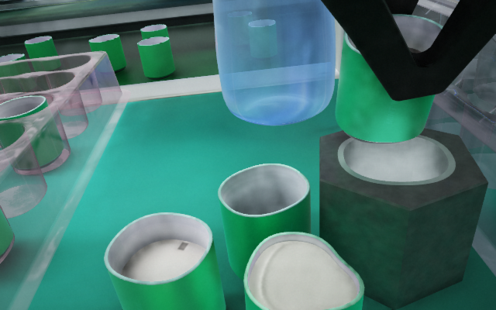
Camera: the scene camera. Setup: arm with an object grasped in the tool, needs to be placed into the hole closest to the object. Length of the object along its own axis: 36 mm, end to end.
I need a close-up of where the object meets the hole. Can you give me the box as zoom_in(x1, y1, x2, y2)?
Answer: zoom_in(296, 30, 496, 230)
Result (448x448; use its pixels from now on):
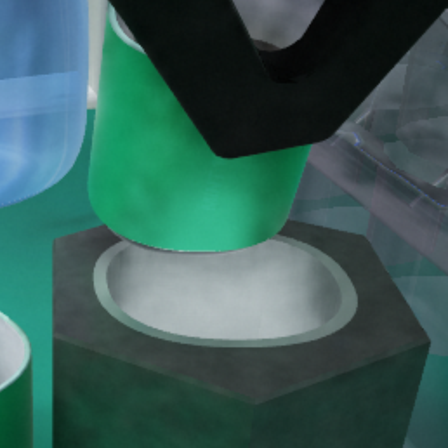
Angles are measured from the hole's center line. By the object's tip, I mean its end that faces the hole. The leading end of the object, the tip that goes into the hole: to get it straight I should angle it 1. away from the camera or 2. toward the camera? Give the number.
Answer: 2
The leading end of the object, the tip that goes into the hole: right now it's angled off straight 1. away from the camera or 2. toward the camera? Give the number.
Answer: 1
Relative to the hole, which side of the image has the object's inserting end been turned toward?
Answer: Left
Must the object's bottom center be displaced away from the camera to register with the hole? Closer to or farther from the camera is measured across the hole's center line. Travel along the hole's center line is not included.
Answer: No
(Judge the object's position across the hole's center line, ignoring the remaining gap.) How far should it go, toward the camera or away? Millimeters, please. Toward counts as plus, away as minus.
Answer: +16.1 mm
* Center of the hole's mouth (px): x=218, y=281
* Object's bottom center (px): x=181, y=212
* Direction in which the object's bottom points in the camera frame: [0.07, 0.71, 0.70]
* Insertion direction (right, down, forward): [0.09, 0.85, 0.51]
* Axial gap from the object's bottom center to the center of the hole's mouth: 0.0029 m
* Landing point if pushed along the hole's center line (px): x=179, y=227
